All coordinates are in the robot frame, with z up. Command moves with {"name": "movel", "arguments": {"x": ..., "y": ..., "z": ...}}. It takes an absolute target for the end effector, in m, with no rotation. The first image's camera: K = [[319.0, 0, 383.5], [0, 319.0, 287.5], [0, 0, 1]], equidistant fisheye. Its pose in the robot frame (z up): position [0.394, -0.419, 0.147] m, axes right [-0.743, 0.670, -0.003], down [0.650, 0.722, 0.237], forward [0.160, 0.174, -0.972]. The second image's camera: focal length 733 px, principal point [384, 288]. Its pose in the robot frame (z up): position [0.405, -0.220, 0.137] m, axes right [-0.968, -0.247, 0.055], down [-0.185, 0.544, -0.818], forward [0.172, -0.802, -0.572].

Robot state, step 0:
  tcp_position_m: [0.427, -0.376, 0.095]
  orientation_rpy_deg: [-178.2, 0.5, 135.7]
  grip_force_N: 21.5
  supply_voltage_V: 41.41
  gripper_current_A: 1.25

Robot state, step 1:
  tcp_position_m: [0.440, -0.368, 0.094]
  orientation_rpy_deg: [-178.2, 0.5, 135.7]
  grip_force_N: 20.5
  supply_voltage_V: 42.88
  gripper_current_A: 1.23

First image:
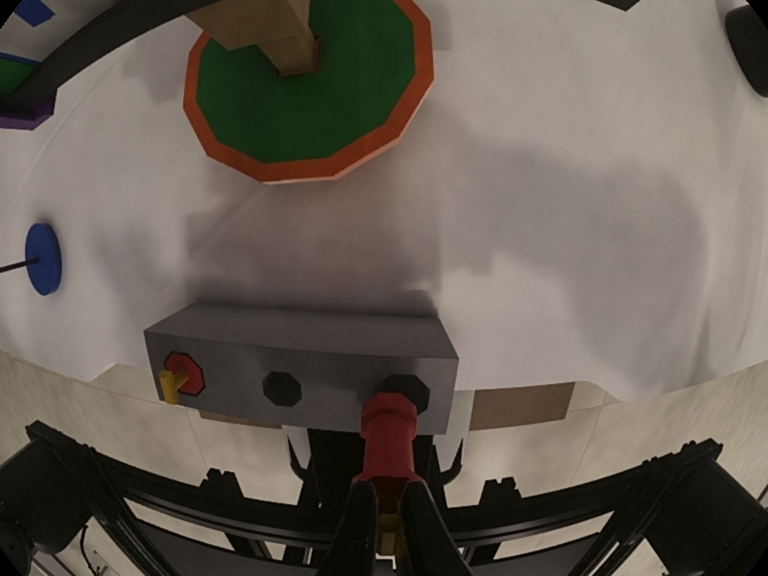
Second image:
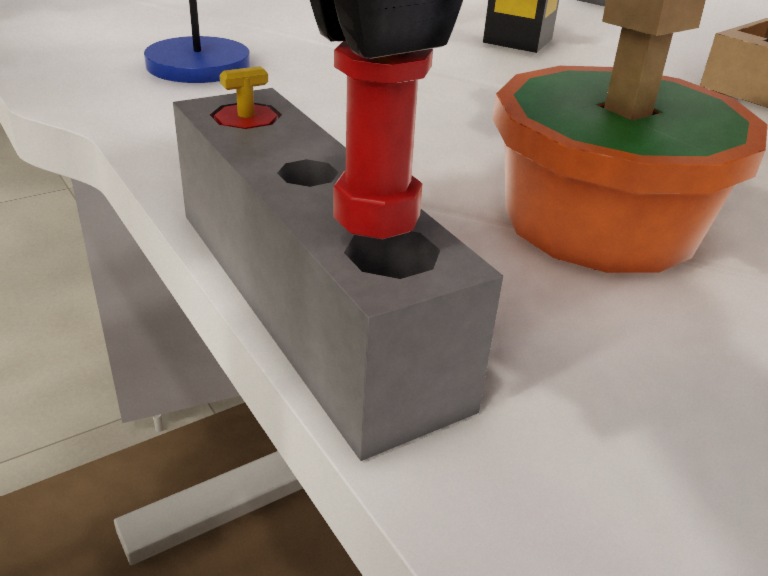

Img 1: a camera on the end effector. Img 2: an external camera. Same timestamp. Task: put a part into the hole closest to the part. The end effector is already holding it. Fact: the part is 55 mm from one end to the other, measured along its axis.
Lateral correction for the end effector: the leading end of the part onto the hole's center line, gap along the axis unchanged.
{"name": "movel", "arguments": {"x": 0.435, "y": -0.366, "z": 0.094}}
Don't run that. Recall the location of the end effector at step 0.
[0.427, -0.376, 0.095]
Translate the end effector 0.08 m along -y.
{"name": "movel", "arguments": {"x": 0.440, "y": -0.448, "z": 0.094}}
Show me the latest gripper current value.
1.23 A
